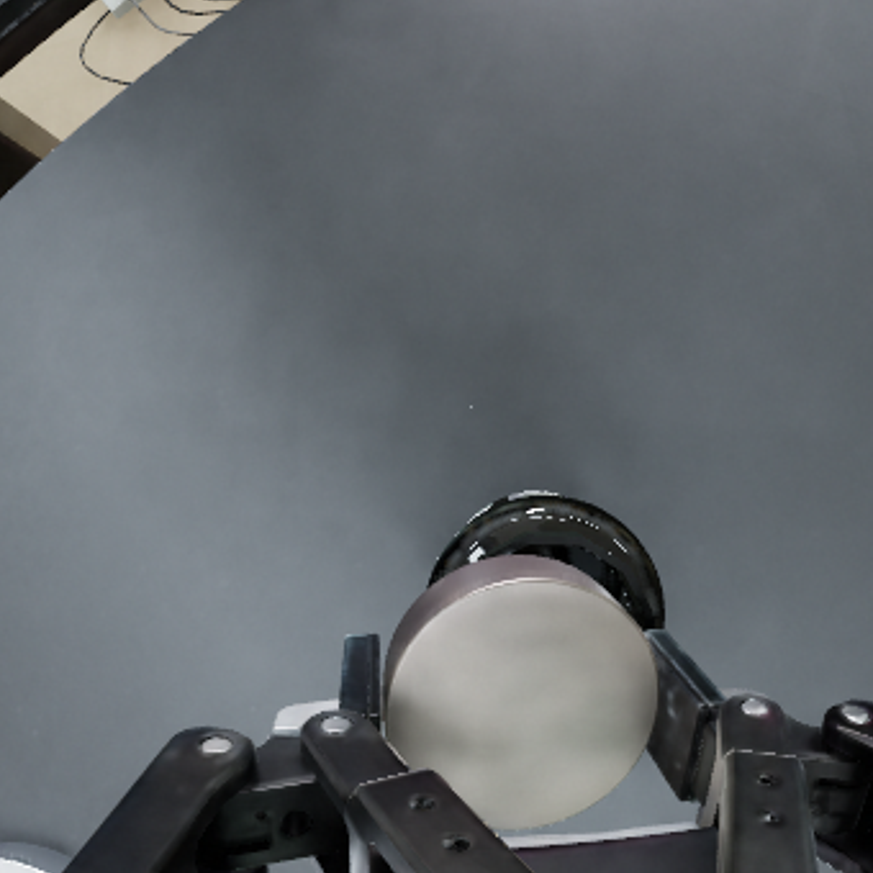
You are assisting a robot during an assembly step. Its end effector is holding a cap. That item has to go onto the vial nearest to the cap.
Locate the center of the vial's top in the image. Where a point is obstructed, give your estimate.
(550, 640)
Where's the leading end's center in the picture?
(511, 677)
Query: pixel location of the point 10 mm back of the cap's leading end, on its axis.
(519, 697)
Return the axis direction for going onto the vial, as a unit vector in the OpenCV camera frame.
[0.17, -0.05, 0.98]
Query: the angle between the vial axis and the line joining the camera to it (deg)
12
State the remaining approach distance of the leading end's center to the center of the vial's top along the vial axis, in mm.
Hard to tell when looking along the axis: probably 0 to 18 mm. A look from the side would help.
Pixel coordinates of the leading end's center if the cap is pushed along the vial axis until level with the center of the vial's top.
(511, 667)
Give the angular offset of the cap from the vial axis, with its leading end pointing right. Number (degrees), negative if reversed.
-10
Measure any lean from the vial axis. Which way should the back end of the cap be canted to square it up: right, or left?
It should be canted left.
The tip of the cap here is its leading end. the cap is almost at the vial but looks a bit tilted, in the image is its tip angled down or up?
its tip is angled up.
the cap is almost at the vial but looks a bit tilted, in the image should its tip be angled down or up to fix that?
its tip should be angled down.
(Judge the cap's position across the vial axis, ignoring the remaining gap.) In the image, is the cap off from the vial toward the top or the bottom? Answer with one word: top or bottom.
bottom
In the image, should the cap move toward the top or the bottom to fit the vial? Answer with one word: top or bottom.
top
